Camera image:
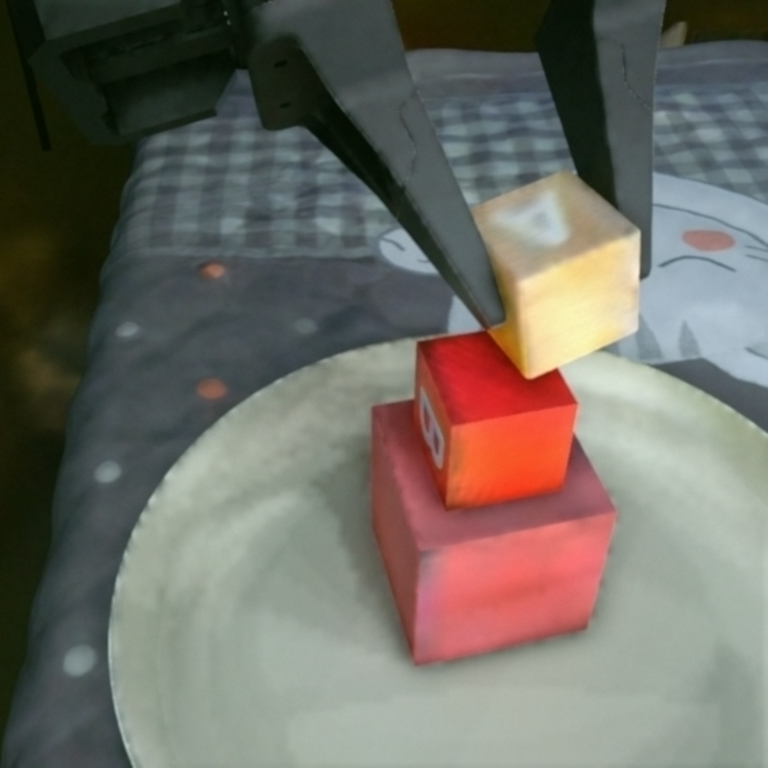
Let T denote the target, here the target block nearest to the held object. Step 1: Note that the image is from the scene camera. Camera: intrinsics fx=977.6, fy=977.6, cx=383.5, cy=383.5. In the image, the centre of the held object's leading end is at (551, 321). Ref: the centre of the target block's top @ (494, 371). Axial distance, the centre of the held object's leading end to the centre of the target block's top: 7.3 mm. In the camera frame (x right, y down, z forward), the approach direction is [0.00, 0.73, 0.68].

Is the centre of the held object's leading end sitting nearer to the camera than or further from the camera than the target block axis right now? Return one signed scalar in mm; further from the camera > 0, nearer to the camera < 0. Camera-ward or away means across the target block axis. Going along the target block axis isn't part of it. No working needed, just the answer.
11.7
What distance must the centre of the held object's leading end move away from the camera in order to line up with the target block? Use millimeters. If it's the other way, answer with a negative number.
-11.7
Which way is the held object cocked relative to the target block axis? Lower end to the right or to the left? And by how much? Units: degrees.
8.7 degrees right
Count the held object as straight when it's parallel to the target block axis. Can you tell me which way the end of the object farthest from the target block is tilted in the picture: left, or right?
Left
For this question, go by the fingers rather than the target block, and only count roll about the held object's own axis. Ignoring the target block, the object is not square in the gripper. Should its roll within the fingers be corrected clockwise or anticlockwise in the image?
Clockwise
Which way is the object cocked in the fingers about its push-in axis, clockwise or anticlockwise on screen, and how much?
anticlockwise, 8.2°
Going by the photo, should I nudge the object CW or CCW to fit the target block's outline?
Nudge it 9.5° CW.
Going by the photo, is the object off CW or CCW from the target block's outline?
It's off 9.5° CCW.
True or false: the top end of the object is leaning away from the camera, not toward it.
False
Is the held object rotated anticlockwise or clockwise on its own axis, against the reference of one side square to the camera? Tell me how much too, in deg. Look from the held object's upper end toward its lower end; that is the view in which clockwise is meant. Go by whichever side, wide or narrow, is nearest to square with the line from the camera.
28.1 degrees anticlockwise
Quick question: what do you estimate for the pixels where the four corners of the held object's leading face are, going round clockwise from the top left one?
(467, 310), (572, 265), (640, 332), (527, 382)
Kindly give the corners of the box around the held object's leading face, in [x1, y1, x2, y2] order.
[467, 265, 640, 382]
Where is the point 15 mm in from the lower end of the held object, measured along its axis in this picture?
(548, 271)
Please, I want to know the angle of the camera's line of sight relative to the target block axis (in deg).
48.3
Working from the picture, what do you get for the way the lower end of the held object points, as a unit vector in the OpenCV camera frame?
[0.17, 0.69, 0.70]
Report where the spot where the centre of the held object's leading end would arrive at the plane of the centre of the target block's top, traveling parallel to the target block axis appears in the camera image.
(547, 344)
